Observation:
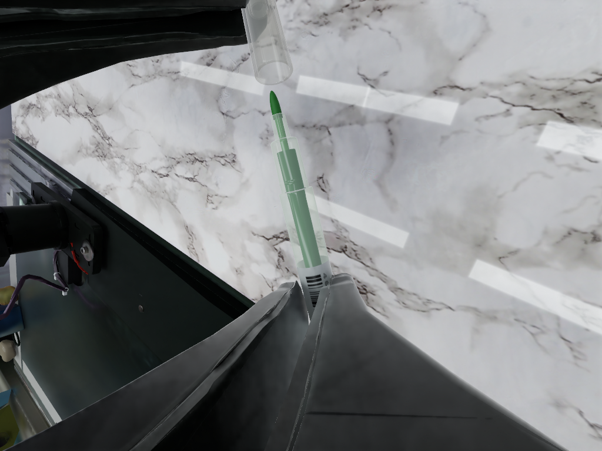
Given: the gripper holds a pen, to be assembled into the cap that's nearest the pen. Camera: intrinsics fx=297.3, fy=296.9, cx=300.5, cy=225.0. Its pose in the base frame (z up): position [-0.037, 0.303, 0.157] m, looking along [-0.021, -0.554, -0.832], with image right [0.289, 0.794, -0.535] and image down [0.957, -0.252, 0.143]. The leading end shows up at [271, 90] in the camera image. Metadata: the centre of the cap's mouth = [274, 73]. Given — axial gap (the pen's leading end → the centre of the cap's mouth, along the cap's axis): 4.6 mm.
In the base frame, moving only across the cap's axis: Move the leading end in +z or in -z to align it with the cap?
-z

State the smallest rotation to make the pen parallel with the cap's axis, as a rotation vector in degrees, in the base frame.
[-1, -14, 9]

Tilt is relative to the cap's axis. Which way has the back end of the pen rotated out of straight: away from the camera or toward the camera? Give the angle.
Away from the camera, 16.8°

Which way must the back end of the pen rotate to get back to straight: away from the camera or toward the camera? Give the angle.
Toward the camera, 16.8°

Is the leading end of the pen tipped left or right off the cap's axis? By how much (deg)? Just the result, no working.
0.1 degrees left

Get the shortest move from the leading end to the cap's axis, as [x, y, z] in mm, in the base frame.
[0.1, 1.5, -1.0]

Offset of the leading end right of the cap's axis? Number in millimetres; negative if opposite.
-2

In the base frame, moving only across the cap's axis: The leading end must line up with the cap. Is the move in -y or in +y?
+y

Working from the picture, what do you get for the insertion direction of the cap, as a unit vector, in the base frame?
[-0.99, 0.00, -0.11]

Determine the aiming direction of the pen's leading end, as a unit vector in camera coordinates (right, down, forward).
[-0.23, -0.96, -0.18]

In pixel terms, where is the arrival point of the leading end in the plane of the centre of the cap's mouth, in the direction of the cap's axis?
[267, 74]
